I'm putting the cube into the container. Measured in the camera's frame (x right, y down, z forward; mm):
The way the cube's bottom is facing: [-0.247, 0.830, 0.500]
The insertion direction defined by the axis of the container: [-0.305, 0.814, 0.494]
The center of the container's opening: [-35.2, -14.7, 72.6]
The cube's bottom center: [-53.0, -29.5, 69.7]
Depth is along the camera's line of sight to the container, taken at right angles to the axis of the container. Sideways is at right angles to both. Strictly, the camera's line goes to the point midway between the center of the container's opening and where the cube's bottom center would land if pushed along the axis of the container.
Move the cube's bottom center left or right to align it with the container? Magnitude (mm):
17 mm right

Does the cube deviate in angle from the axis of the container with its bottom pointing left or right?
right

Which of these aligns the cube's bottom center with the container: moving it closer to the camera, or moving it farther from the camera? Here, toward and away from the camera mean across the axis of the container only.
closer

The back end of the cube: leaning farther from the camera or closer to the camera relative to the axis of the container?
farther
